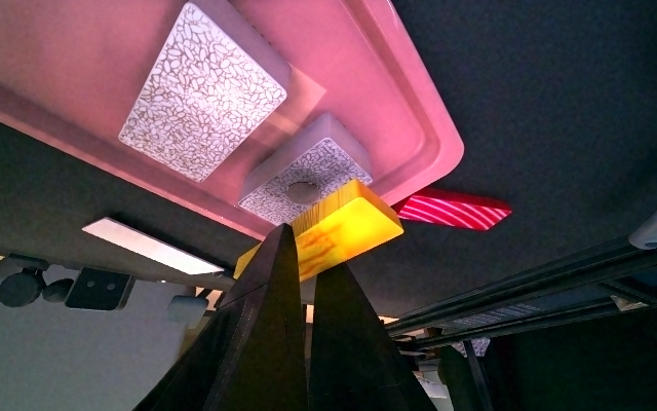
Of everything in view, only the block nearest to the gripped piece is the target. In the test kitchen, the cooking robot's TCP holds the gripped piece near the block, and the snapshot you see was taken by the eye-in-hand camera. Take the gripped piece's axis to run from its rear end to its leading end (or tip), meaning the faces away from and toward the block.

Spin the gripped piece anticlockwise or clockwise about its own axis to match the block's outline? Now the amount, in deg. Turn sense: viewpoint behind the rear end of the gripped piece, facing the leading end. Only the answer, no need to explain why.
Clockwise, 3°
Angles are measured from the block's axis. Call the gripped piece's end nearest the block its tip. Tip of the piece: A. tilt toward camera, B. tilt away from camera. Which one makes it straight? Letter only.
A
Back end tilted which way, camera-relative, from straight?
Toward the camera.
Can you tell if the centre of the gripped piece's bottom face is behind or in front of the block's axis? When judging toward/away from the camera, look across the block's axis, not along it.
In front
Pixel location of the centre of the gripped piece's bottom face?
(308, 237)
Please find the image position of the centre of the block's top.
(301, 194)
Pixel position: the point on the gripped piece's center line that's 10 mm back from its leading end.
(306, 257)
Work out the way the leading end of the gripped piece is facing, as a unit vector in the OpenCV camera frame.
[0.00, -0.73, 0.68]
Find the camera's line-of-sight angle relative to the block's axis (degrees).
49°
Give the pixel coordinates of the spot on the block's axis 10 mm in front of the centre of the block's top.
(300, 209)
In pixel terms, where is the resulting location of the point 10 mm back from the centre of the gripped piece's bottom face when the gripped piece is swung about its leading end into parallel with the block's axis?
(307, 258)
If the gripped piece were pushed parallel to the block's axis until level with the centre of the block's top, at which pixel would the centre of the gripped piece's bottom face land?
(311, 187)
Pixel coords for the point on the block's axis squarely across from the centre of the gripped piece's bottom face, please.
(297, 243)
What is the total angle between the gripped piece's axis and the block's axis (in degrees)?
5°
